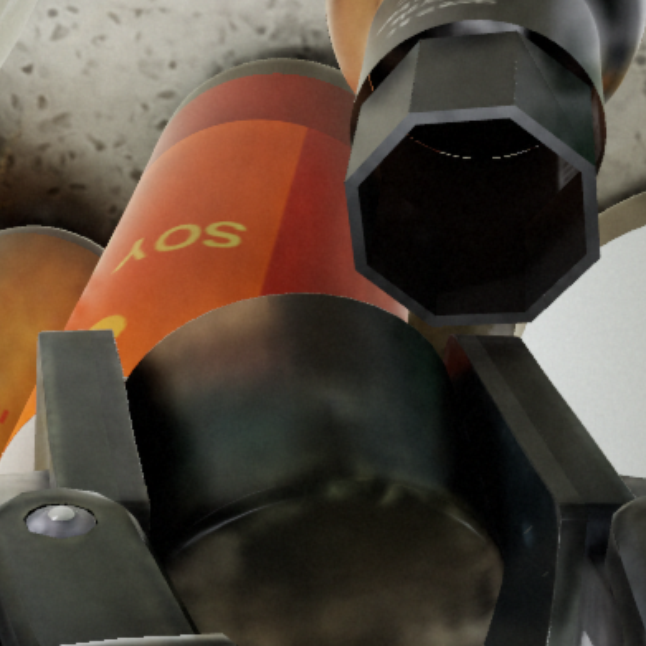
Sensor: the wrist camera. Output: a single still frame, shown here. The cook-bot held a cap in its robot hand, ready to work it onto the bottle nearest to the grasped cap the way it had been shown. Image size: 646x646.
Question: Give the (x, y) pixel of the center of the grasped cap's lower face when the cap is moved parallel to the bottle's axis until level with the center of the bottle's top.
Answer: (314, 276)
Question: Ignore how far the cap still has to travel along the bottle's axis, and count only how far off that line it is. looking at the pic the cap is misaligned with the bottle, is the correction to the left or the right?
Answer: to the right
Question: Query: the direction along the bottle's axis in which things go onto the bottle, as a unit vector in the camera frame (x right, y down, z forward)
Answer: [0.24, -0.46, 0.85]
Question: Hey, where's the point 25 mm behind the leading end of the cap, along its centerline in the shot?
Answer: (319, 622)
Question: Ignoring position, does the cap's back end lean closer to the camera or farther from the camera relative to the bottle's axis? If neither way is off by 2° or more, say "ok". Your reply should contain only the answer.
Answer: farther
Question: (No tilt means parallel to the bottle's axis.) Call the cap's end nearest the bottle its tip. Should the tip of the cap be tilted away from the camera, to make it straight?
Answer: Yes
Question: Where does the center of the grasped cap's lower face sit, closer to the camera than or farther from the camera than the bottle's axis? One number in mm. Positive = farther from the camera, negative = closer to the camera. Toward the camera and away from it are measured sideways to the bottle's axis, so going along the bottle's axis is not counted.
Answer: 10.2
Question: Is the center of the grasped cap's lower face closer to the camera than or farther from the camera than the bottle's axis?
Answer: farther
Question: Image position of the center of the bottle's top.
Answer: (471, 218)
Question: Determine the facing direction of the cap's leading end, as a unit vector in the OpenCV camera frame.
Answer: [-0.03, -0.62, 0.78]
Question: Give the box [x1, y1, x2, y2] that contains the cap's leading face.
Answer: [111, 290, 453, 535]
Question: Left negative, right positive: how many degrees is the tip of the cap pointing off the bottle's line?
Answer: -16°
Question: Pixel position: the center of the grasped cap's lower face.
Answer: (281, 420)
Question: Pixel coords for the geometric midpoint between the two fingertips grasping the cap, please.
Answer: (269, 421)
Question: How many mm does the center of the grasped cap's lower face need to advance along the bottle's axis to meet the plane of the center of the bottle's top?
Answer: 29.5 mm
